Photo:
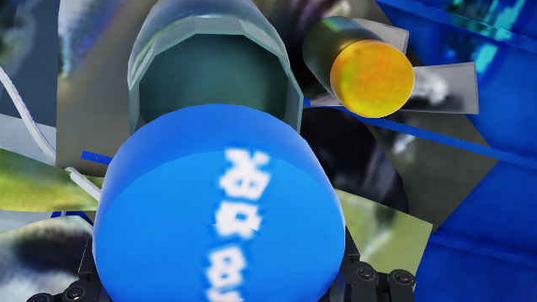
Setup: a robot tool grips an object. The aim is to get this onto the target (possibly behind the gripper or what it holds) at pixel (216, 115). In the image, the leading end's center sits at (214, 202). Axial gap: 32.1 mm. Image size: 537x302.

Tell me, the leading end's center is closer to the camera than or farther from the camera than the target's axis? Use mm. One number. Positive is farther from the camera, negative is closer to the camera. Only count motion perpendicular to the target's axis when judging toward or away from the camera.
18
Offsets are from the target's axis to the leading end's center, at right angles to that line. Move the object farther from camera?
No
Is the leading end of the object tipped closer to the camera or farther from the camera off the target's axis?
Closer
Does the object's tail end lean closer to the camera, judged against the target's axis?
No
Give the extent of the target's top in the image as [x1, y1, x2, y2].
[128, 29, 303, 192]
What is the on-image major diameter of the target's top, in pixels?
174 px
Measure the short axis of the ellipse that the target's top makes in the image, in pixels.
162 px
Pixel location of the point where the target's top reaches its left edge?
(128, 126)
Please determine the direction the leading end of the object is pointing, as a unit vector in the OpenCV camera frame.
[-0.06, -0.45, 0.89]
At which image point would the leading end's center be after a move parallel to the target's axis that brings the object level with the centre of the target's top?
(210, 160)
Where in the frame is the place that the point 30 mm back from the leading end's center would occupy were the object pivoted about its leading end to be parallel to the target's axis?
(219, 257)
